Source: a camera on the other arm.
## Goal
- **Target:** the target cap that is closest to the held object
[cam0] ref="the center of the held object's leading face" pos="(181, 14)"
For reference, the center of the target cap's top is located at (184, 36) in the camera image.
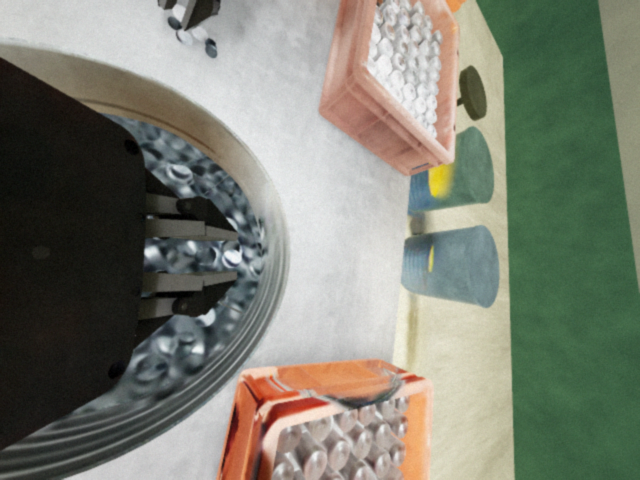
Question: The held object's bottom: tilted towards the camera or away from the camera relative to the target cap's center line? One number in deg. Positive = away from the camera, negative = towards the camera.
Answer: 6
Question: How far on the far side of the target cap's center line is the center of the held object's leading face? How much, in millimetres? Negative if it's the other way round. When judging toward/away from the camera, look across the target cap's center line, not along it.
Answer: 6
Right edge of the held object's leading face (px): (190, 19)
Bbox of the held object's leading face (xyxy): [172, 5, 190, 23]
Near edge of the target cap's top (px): (184, 43)
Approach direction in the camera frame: [-0.58, 0.08, 0.81]
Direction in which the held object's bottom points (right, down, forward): [-0.56, -0.02, 0.83]
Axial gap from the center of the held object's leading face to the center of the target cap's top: 23 mm
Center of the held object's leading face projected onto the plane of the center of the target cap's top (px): (181, 30)
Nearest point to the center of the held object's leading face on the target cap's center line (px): (185, 21)
